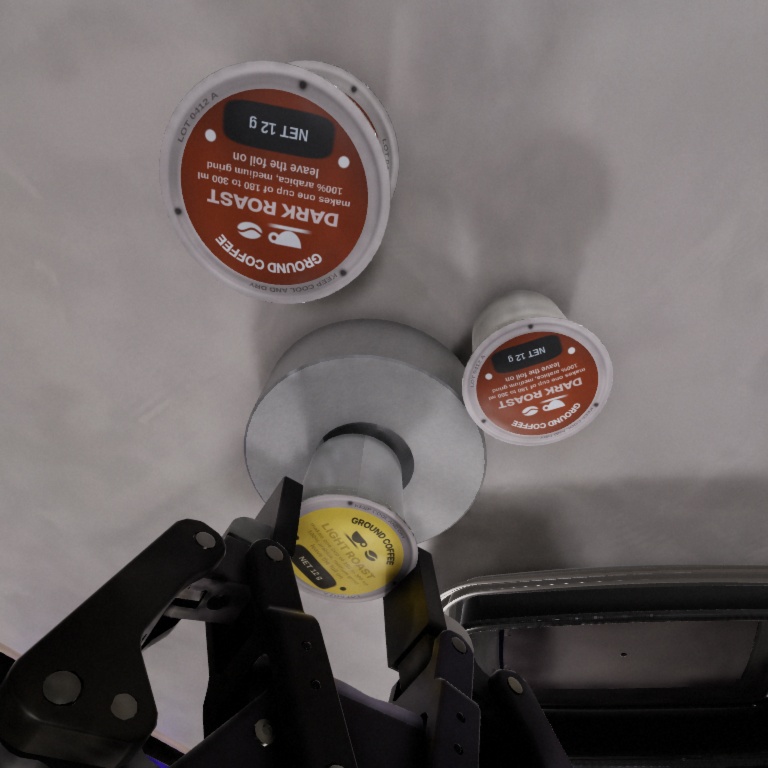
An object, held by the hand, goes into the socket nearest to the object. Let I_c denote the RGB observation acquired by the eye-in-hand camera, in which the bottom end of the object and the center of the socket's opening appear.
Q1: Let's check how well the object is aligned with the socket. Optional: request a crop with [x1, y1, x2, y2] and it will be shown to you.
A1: [230, 350, 450, 570]
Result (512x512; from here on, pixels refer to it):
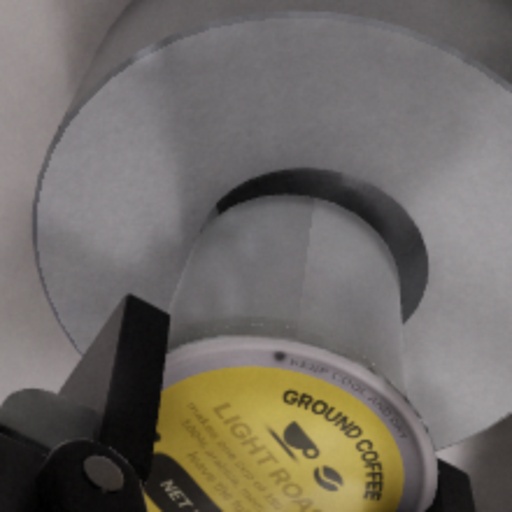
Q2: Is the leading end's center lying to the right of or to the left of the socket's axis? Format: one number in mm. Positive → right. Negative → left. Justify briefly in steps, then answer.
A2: Leading end at [293, 278], socket at [311, 265]
Gap along the axis ≈ 0.6 mm
Pushed straight in, it lands at [293, 276]
Its miss has a component of 16.0 px left
Scale that way ≈ 5.72 px/mm
Offset = 16.0 / 5.72 = 2.8 mm
=> -2.8
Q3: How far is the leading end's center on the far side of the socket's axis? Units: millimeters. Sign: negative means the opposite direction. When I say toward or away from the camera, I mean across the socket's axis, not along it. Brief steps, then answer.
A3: Leading end at [293, 278], socket at [311, 265]
Gap along the axis ≈ 0.6 mm
Pushed straight in, it lands at [293, 276]
Its miss has a component of 13.6 px to the far side
Scale that way ≈ 4.53 px/mm
Offset = 13.6 / 4.53 = 3.0 mm
=> 3.0
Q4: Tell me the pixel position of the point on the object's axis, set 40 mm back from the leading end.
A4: [267, 448]
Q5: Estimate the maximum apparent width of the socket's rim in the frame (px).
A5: 233 px
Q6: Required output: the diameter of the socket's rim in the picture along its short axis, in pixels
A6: 185 px
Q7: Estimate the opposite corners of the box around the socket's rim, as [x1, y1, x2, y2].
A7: [196, 168, 428, 355]
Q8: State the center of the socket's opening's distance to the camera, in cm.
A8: 22.9 cm
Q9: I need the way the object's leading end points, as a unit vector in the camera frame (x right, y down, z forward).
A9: [0.05, -0.50, 0.87]
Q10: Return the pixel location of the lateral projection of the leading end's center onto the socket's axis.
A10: [311, 267]
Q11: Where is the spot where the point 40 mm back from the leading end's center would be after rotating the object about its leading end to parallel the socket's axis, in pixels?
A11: [265, 447]
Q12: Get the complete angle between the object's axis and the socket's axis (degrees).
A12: 0°
